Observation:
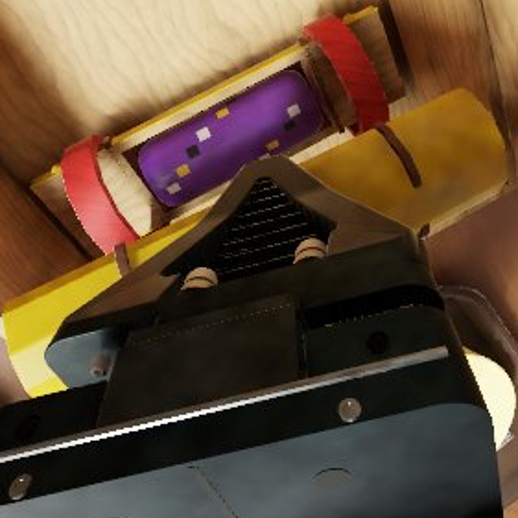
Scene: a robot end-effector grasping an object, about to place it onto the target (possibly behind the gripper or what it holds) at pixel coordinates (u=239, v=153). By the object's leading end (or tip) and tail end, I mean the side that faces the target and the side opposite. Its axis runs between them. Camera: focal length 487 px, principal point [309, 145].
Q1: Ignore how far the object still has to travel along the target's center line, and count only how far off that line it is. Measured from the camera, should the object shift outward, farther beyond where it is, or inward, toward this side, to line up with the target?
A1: Inward
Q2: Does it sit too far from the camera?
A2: Yes.
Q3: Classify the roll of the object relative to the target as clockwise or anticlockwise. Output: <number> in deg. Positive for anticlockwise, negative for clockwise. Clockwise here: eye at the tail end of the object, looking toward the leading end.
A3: -7
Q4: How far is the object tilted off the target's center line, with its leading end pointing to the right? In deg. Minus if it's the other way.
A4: -6
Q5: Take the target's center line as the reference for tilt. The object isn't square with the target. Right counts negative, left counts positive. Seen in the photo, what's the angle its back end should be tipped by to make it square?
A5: 6°
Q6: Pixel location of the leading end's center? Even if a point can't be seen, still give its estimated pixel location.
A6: [277, 233]
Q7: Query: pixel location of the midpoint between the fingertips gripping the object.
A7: [283, 218]
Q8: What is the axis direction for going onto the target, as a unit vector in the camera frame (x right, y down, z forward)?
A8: [-0.29, -0.42, 0.86]
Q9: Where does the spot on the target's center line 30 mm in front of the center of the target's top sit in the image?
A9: [254, 192]
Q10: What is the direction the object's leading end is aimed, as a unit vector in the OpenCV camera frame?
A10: [-0.39, -0.40, 0.83]
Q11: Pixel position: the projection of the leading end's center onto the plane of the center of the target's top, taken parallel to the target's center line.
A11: [253, 175]
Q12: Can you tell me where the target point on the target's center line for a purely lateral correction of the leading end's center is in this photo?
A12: [260, 208]
